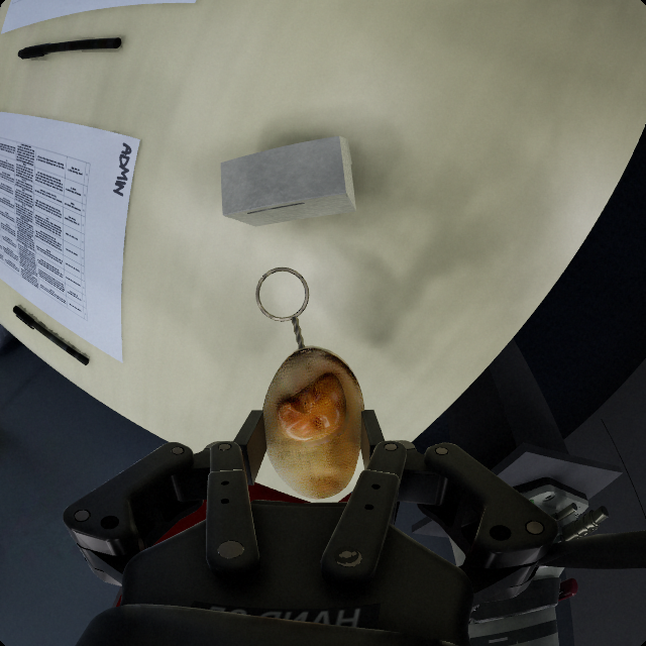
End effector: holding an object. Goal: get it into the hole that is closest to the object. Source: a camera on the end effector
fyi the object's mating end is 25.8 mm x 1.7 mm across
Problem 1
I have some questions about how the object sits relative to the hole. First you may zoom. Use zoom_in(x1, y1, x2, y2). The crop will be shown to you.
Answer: zoom_in(90, 160, 410, 480)
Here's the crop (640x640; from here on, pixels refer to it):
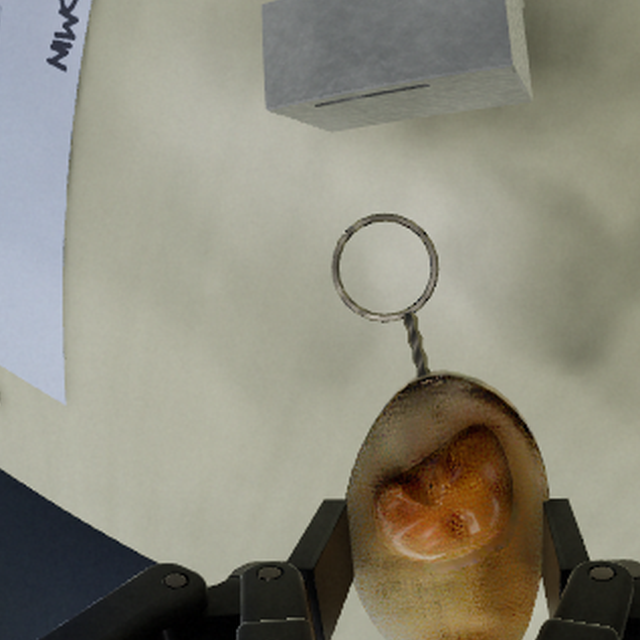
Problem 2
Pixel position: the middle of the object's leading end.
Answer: (379, 213)
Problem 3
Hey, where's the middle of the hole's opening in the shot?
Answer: (370, 95)
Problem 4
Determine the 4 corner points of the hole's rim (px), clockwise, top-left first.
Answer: (312, 105), (427, 83), (431, 86), (317, 107)
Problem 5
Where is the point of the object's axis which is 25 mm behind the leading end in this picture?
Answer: (389, 318)
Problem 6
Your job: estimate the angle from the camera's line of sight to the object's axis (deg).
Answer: 87
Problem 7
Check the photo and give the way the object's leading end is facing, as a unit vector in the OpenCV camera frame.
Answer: [-0.08, -0.99, -0.13]
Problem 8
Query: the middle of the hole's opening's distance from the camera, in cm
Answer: 13.8 cm
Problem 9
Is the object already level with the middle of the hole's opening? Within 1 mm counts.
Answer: No
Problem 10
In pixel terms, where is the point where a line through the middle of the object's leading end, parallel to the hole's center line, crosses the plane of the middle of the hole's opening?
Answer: (370, 110)
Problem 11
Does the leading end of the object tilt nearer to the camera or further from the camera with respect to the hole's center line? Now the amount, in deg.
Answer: 1 degree nearer
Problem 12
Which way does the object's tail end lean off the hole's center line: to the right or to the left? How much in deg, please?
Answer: 1 degree left
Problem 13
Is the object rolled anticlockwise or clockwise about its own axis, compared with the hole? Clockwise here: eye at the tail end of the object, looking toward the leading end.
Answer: Clockwise
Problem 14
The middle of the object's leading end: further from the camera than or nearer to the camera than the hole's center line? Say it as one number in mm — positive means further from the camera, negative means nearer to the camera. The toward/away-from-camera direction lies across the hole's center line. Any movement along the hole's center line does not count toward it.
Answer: 14.8
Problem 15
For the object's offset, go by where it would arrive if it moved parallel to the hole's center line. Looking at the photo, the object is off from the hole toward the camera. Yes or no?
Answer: No
